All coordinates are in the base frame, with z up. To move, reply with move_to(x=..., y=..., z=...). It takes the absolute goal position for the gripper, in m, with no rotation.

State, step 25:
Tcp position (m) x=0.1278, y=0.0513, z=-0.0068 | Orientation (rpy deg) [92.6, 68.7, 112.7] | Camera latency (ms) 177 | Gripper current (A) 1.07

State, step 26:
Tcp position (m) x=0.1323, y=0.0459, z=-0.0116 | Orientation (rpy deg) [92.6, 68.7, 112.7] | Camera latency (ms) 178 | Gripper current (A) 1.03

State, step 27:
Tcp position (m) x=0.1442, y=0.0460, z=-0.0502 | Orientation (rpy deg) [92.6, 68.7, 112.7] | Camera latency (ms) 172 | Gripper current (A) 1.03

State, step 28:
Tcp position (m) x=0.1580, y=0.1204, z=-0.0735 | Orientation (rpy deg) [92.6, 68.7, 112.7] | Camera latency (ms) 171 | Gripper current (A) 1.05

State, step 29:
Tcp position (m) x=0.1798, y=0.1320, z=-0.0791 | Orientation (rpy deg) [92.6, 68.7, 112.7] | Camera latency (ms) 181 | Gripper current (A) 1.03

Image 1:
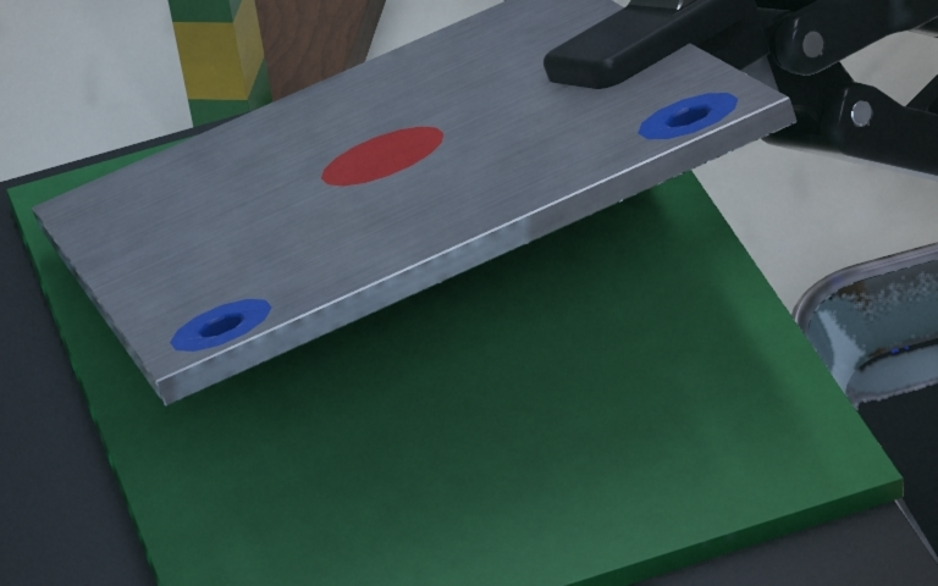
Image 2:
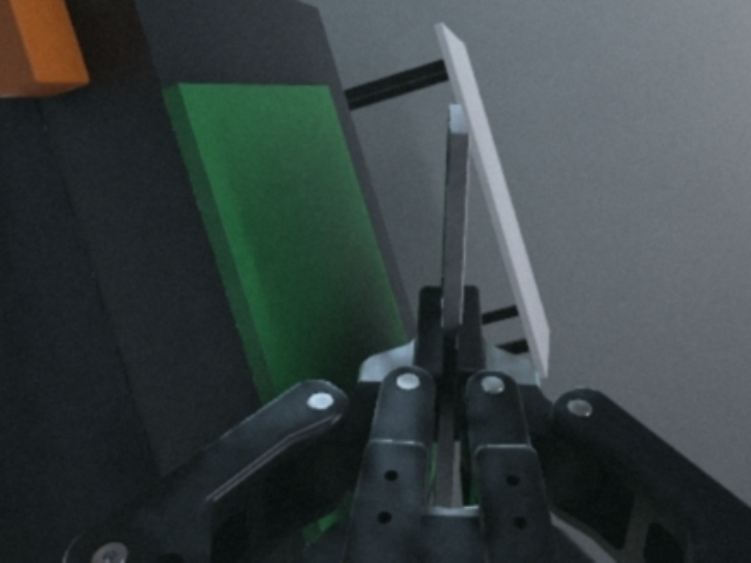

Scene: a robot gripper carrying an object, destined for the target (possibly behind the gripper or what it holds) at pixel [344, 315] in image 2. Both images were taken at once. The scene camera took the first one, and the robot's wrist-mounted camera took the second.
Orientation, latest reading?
[92.6, 68.7, 112.7]
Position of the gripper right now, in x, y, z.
x=0.1798, y=0.1320, z=-0.0791
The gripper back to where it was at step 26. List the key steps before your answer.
Now at x=0.1798, y=0.1320, z=-0.0791
Move by x=-0.0475, y=-0.0861, z=0.0675
x: 0.1798 - 0.0475 = 0.1323
y: 0.1320 - 0.0861 = 0.0459
z: -0.0791 + 0.0675 = -0.0116
So: move_to(x=0.1323, y=0.0459, z=-0.0116)
